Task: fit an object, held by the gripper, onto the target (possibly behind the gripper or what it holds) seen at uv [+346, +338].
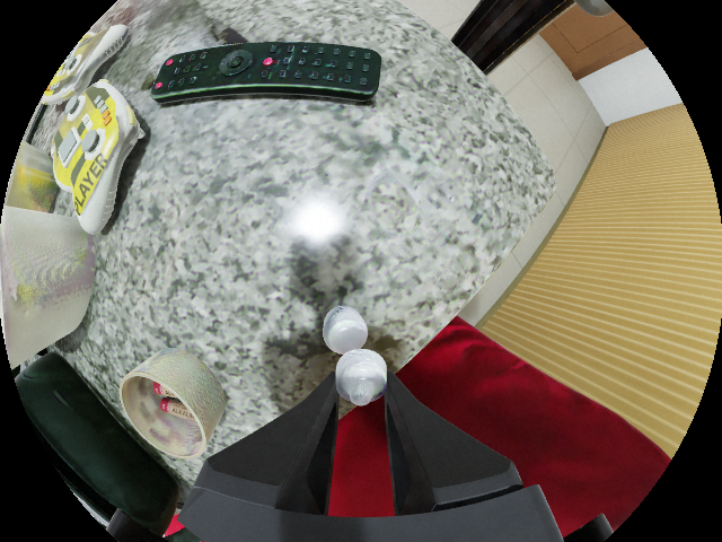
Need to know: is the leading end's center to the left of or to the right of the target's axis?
right

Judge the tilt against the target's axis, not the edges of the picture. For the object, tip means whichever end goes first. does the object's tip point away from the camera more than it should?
no

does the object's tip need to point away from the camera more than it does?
yes

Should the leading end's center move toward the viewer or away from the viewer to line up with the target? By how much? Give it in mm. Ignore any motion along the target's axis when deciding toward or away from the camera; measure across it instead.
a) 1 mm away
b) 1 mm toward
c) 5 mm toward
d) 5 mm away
a

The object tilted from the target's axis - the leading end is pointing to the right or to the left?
right

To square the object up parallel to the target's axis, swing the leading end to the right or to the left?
left
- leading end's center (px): [361, 367]
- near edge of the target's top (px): [343, 325]
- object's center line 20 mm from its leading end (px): [360, 398]
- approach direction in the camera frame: [-0.15, -0.11, 0.98]
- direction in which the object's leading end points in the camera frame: [0.02, -0.28, 0.96]
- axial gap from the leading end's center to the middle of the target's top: 44 mm
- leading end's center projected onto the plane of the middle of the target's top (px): [350, 335]
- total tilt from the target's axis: 14 deg
